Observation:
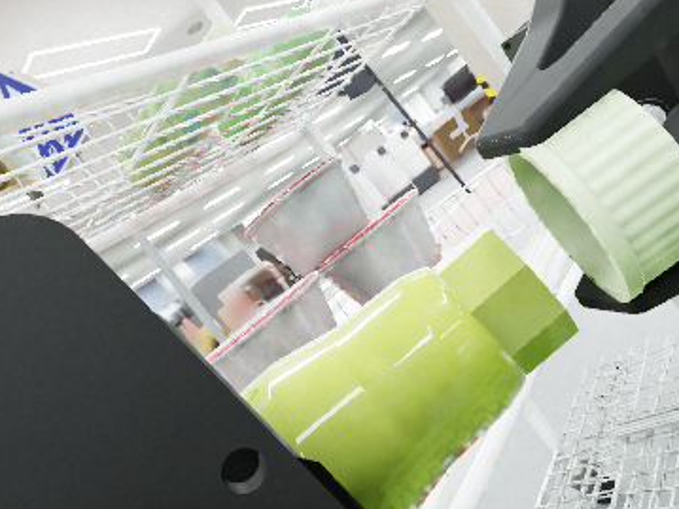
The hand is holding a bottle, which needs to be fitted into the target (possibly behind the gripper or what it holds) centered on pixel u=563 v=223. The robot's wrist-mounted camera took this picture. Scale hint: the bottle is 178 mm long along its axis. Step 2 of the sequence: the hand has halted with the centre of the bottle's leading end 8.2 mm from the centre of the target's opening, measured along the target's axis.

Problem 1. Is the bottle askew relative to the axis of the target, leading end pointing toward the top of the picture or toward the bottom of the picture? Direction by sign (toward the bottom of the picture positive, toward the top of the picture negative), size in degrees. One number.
-4

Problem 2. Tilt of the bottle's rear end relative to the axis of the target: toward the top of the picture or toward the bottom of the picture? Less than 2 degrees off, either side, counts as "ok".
down
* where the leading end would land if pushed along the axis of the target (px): [564, 249]

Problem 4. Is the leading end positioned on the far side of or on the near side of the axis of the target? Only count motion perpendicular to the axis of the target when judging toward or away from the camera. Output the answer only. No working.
far side
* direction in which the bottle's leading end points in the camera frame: [0.74, -0.67, -0.10]
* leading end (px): [528, 276]
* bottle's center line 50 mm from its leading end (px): [333, 447]
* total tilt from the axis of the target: 4 degrees
